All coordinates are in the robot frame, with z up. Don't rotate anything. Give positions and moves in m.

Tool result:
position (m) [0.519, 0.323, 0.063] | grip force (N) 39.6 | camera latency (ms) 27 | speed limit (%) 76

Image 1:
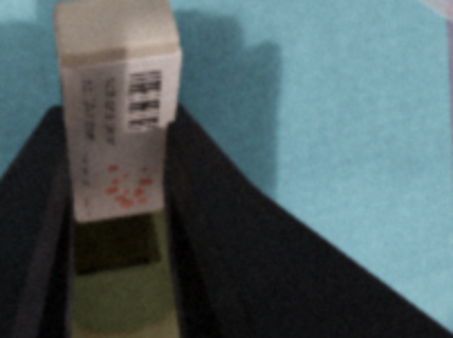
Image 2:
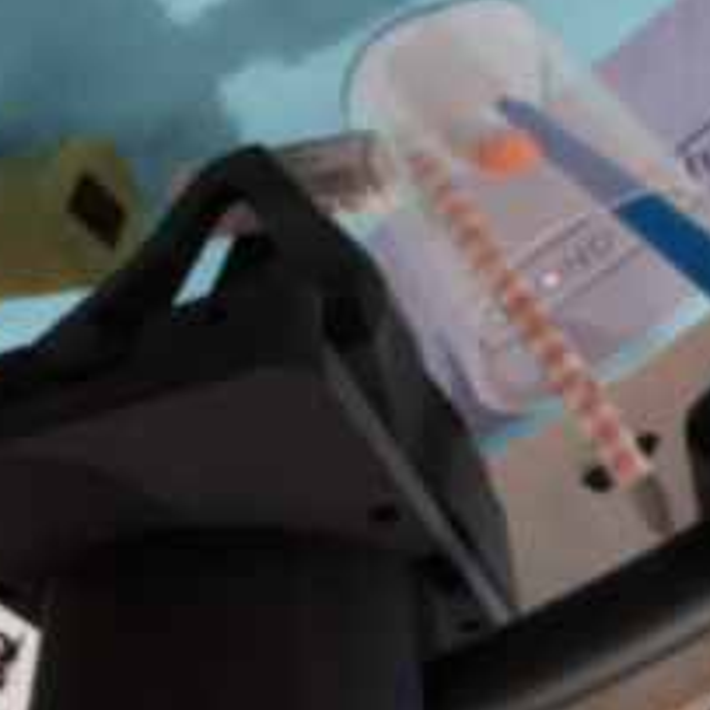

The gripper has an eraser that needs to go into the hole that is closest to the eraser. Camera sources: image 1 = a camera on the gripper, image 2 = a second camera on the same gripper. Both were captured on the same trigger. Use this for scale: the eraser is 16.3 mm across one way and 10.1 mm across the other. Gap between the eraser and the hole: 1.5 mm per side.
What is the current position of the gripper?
[0.519, 0.323, 0.063]
